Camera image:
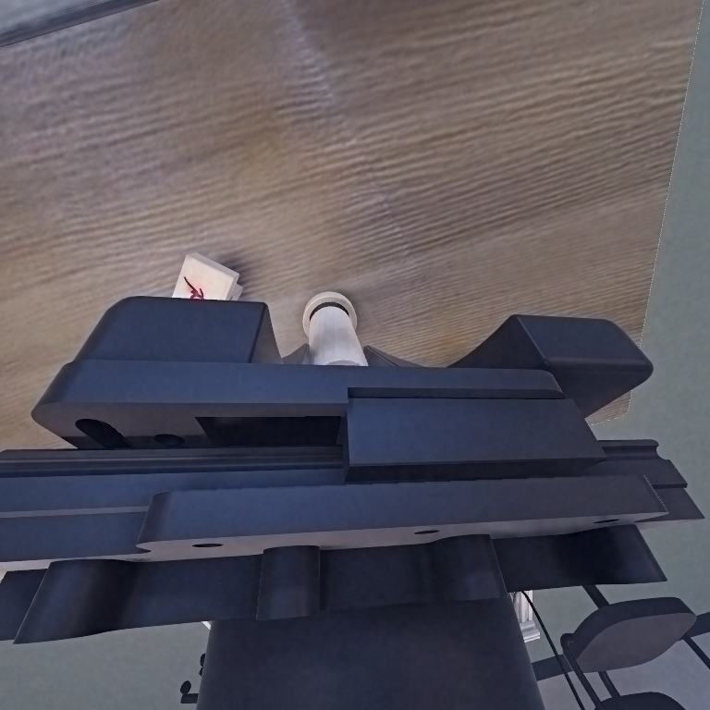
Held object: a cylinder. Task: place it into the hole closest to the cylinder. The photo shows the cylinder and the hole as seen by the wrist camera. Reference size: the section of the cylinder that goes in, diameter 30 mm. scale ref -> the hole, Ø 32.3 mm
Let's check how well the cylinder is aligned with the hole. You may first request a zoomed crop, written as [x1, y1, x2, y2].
[280, 260, 400, 380]
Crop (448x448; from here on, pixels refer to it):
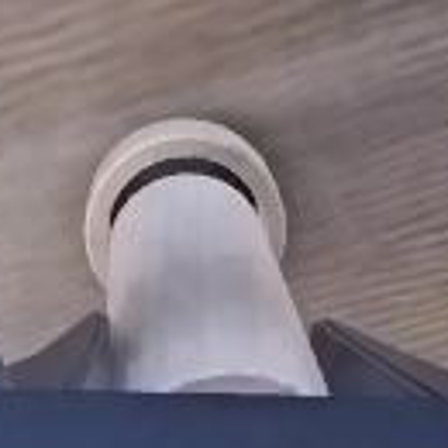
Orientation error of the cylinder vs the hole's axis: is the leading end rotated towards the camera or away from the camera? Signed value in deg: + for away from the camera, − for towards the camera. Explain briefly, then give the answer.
If it were straight, the cylinder would be seen about 19° from end-on
It's seen about 18° from end-on
Its back end leans 19 - 18 = 1° towards the camera, so its leading end points away from the camera
So: 1
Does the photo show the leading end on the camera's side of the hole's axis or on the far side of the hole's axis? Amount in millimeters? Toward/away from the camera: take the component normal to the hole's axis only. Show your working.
Leading end at (188, 249), hole at (186, 234)
Gap along the axis ≈ 17.2 mm
Pushed straight in, it lands at (184, 223)
Its miss has a component of 11.6 px towards the camera
Scale that way ≈ 4.6 px/mm
Offset = 11.6 / 4.6 = 2.5 mm
So: 2.5 mm to the camera's side
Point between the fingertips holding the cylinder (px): (204, 339)
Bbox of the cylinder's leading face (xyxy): [110, 173, 264, 321]
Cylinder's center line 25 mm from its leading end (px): (195, 294)
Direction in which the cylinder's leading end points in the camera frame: [-0.13, -0.40, 0.91]
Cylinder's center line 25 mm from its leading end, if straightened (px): (194, 296)
